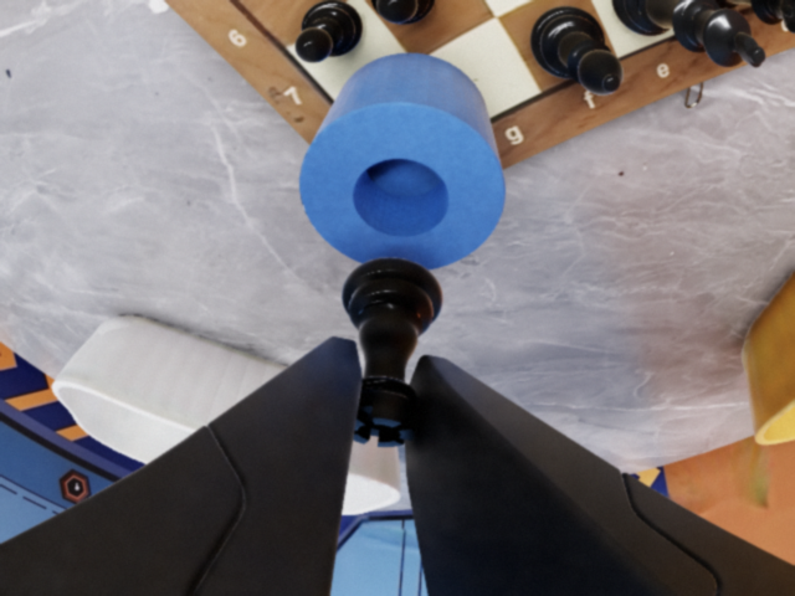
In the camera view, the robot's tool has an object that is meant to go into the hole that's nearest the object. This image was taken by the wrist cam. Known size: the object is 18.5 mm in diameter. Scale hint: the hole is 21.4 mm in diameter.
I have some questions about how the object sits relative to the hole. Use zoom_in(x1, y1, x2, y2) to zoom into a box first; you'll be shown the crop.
zoom_in(220, 110, 630, 520)
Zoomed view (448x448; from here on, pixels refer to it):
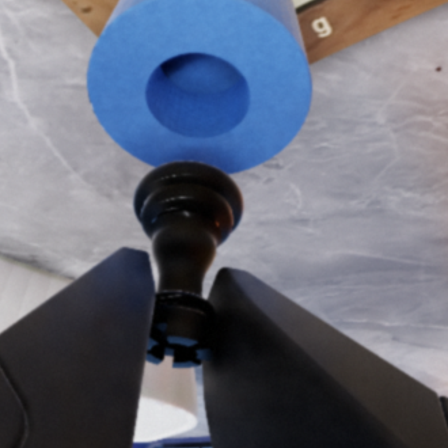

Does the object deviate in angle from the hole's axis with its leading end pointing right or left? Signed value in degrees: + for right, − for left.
-1

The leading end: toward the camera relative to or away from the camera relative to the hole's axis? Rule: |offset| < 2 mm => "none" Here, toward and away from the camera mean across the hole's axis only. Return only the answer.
Away

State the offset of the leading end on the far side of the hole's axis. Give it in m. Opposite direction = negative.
0.0033

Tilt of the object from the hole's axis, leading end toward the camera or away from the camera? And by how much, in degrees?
3° away

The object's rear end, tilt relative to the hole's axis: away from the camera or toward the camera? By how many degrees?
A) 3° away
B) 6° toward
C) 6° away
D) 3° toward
D
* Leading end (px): [189, 198]
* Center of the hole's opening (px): [197, 98]
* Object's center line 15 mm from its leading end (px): [181, 271]
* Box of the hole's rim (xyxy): [145, 53, 250, 137]
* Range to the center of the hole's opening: 9.2 cm
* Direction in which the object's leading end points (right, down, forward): [0.07, -0.73, 0.68]
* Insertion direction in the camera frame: [0.08, -0.76, 0.65]
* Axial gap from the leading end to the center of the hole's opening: 0.0243 m
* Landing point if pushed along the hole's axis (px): [199, 111]
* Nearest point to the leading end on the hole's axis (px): [186, 184]
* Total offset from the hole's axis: 0.0034 m
